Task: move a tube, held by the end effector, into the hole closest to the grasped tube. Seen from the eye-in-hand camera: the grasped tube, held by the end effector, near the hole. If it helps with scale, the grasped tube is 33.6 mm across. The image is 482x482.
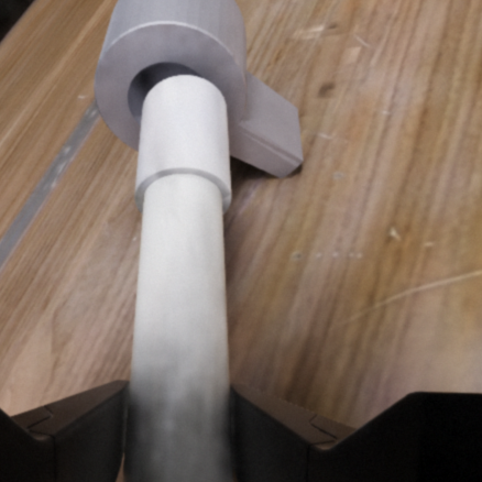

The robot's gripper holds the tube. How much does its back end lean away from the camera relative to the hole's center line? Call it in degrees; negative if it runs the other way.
+1
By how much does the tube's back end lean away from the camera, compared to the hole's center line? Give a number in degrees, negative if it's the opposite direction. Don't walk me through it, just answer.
+1
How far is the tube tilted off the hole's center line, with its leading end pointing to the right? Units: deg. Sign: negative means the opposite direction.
-3
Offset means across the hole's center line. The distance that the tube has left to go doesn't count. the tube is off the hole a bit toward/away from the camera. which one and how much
toward, 1.0 mm
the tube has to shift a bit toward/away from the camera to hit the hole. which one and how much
away, 1.0 mm
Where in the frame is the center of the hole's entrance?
(169, 103)
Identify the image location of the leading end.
(184, 114)
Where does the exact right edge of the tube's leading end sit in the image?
(225, 117)
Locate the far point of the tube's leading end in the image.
(179, 146)
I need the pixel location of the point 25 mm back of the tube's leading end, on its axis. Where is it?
(183, 160)
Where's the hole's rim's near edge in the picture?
(173, 62)
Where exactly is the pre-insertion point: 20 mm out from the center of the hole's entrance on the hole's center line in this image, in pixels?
(165, 138)
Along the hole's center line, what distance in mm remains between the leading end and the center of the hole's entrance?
6.1 mm
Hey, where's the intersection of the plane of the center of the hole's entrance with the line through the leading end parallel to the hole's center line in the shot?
(185, 103)
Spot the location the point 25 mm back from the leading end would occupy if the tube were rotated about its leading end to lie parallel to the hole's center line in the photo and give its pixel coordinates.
(179, 159)
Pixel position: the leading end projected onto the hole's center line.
(168, 114)
